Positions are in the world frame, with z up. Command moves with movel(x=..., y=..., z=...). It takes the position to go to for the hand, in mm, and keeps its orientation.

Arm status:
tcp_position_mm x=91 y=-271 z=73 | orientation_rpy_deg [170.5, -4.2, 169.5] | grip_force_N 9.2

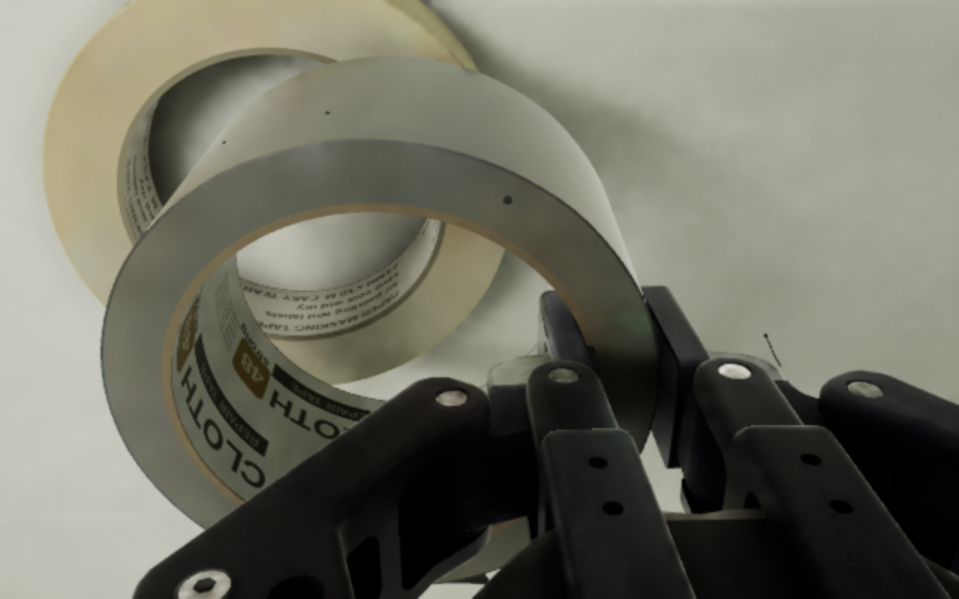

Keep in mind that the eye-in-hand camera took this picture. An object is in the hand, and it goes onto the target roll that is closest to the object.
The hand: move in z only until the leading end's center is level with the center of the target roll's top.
movel(x=91, y=-271, z=50)
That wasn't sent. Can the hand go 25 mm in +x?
movel(x=116, y=-271, z=73)
